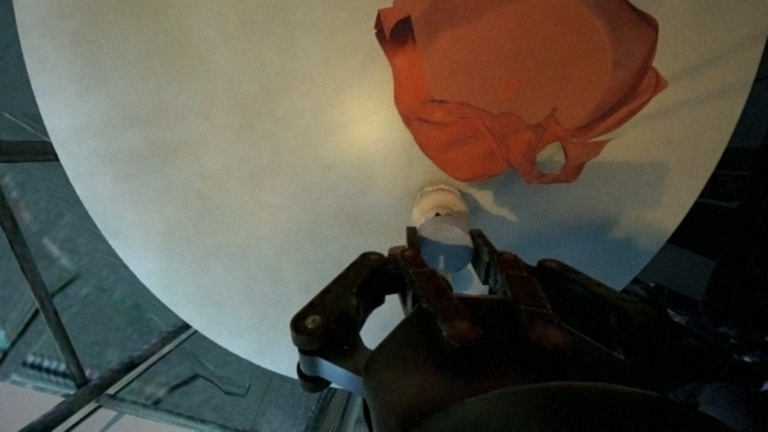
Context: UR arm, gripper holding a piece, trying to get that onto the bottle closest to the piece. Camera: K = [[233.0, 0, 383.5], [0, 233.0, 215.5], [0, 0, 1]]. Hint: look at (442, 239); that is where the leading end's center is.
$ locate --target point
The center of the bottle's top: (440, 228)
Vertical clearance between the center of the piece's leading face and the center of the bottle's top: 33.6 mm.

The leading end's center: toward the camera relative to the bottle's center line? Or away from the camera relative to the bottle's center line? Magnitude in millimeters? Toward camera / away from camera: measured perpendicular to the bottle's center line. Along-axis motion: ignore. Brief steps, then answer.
Leading end at (442, 239), bottle at (440, 228)
Gap along the axis ≈ 33.6 mm
Pushed straight on, it lands at (440, 225)
Its miss has a component of 2.6 px toward the camera
Scale that way ≈ 1.09 px/mm
Offset = 2.6 / 1.09 = 2.4 mm
Answer: 2.4 mm toward
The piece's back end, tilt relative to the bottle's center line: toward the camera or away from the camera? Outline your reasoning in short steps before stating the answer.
If it were straight, the piece would be seen about 22° from end-on
It's seen about 30° from end-on
Its back end leans 30 - 22 = 8° away from the camera, so its leading end points toward the camera
Answer: away
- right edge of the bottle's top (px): (459, 226)
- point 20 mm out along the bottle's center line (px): (441, 236)
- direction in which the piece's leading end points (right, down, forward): [0.16, -0.41, 0.90]
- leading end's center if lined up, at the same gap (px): (442, 242)
